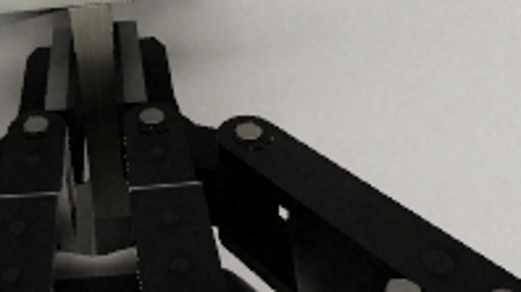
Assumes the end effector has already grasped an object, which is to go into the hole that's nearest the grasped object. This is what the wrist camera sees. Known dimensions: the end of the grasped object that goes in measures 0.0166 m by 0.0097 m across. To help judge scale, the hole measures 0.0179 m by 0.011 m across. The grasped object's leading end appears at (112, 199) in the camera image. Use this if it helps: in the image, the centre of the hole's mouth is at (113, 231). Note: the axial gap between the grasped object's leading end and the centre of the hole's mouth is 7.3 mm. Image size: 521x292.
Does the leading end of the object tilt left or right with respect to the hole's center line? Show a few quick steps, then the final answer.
Leading end at (112, 199)
50 mm back along its center line: (93, 30)
If it were straight, that would be at (106, 32)
The difference has a component of 13.1 px left
At about 3.97 px/mm, that's 13.1 / 3.97 = 3.3 mm
Its tail end leans asin(3.3 / 50) = 4° that way, so its leading end points right
Final answer: Right
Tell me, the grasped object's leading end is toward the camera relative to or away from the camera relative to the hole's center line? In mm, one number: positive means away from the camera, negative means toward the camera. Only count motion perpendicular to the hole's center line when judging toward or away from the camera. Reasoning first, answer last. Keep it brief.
Leading end at (112, 199), hole at (113, 231)
Gap along the axis ≈ 7.3 mm
Pushed straight in, it lands at (113, 221)
Its miss has a component of 10.2 px away from the camera
Scale that way ≈ 2.49 px/mm
Offset = 10.2 / 2.49 = 4.1 mm
Final answer: +4.1
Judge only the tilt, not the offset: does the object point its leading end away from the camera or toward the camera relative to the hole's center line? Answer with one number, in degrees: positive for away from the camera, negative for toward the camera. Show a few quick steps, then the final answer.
If it were straight, the object would be seen about 52° from end-on
It's seen about 55° from end-on
Its tail end leans 55 - 52 = 3° away from the camera, so its leading end points toward the camera
Final answer: -3
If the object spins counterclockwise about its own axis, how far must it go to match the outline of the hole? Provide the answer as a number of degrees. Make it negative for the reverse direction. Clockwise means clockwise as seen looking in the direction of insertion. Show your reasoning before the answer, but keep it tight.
Across its leading end, its midline runs from (95, 201) to (130, 198)
Matched to the hole, that would run from (95, 201) to (130, 198)
So it's rolled about 0°
Final answer: 0
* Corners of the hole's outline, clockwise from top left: (93, 210), (132, 209), (135, 255), (93, 256)
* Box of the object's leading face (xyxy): [95, 180, 131, 220]
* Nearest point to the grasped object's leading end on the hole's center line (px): (112, 209)
